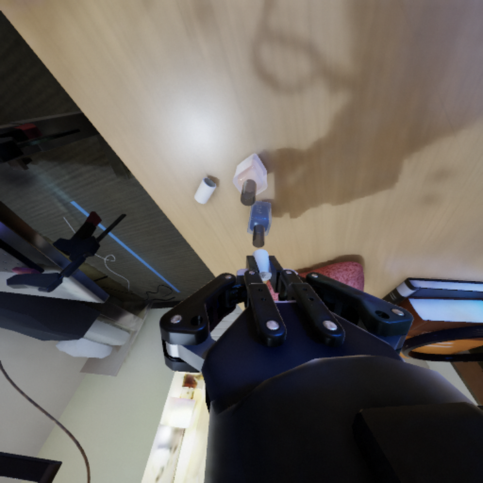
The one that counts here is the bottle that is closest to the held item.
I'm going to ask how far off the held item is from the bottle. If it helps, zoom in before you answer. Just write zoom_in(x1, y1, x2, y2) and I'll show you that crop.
zoom_in(210, 210, 310, 310)
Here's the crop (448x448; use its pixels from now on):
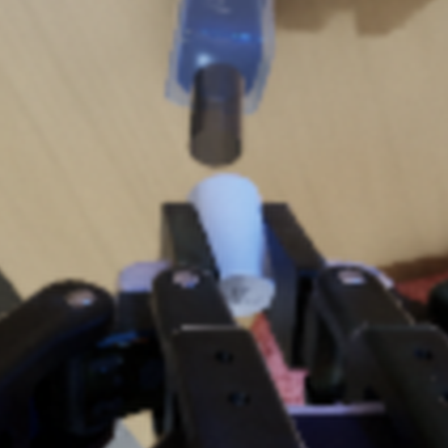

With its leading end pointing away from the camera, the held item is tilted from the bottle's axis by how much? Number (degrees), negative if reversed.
0

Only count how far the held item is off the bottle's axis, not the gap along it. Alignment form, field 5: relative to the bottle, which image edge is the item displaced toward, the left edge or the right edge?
Right edge

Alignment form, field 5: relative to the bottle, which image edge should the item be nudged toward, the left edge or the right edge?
Left edge

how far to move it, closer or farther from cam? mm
closer, 8 mm

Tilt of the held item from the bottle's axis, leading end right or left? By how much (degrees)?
left, 8 degrees
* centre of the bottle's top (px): (215, 149)
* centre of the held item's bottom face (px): (222, 198)
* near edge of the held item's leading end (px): (223, 174)
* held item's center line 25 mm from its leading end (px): (236, 287)
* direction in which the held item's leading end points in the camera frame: [-0.04, -0.70, 0.71]
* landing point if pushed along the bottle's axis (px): (223, 172)
